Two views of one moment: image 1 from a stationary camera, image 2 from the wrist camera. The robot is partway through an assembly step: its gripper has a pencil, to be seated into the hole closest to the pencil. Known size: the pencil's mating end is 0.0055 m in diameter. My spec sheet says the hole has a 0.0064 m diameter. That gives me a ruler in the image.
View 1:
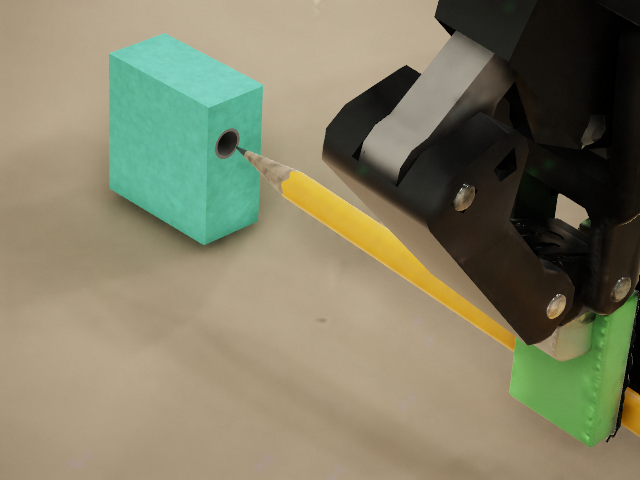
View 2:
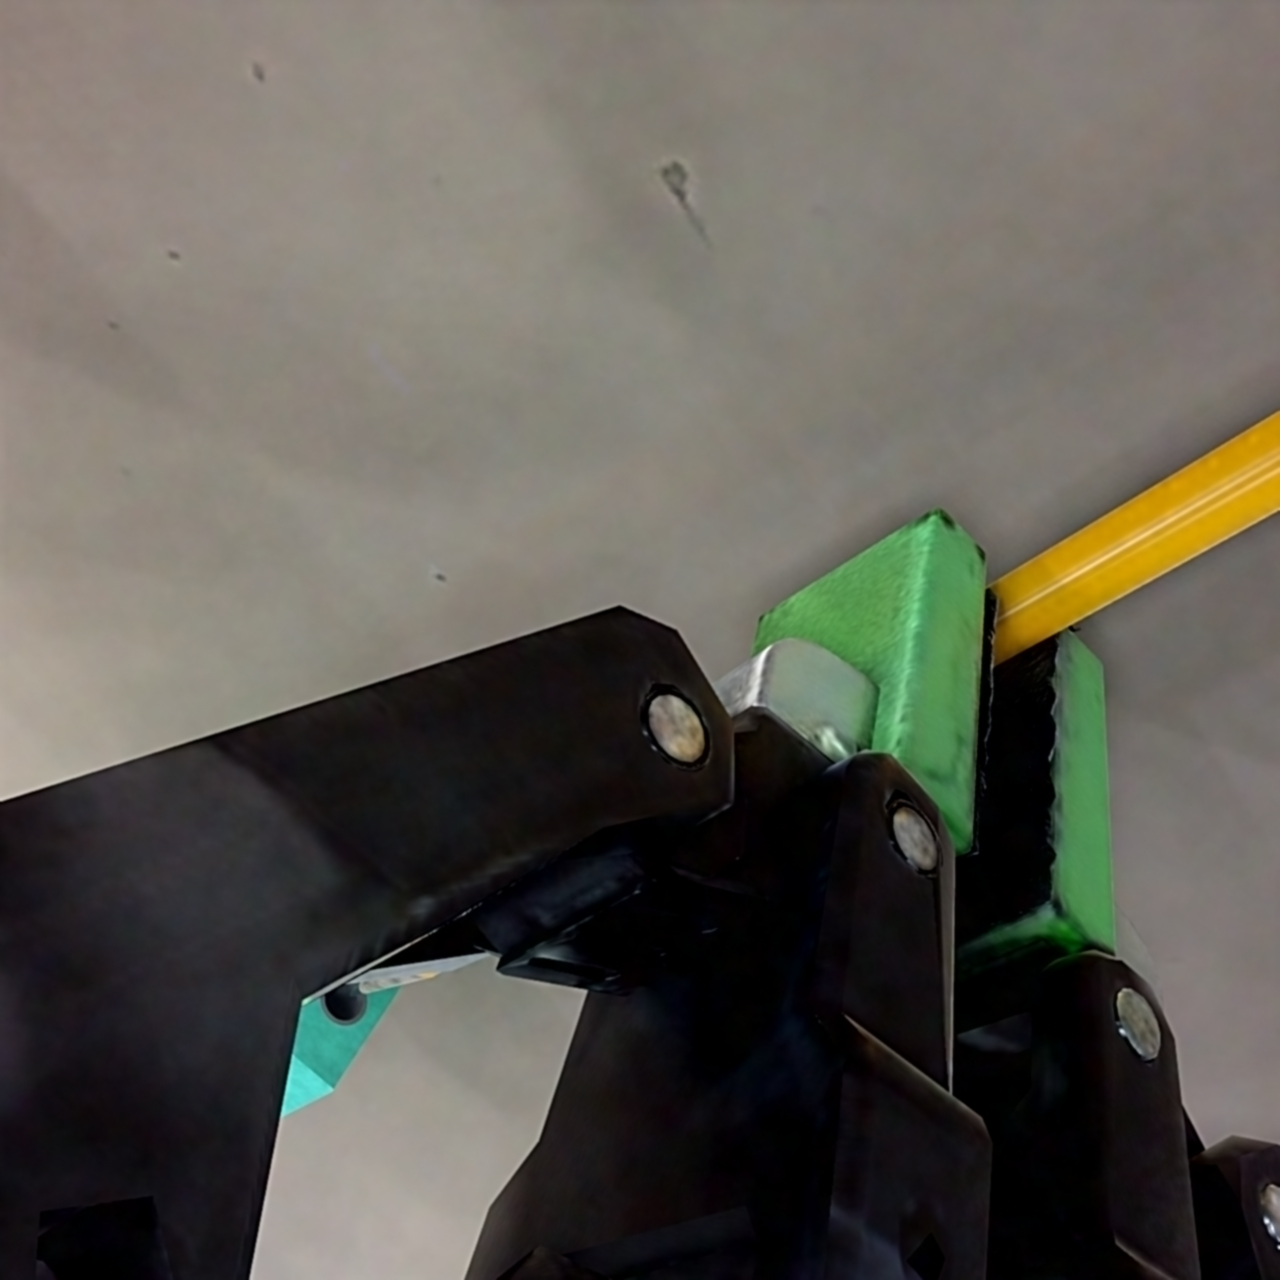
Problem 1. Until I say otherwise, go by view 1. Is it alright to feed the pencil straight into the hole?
Not yet. Swing the pencil's rear end 4° toward the top of the picture, pivoting on its leading end. Then slide it straight in.
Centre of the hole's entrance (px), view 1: (227, 143)
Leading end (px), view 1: (236, 147)
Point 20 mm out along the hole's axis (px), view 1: (285, 176)
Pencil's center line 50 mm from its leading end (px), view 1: (382, 244)
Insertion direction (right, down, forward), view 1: [-0.70, -0.40, 0.60]
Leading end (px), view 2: (351, 995)
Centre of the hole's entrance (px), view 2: (344, 999)
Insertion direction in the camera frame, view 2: [-0.60, 0.44, 0.66]
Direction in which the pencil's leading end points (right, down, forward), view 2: [-0.64, 0.45, 0.62]
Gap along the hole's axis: 2.9 mm
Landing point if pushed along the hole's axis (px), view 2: (342, 1000)
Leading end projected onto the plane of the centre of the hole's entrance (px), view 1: (228, 142)
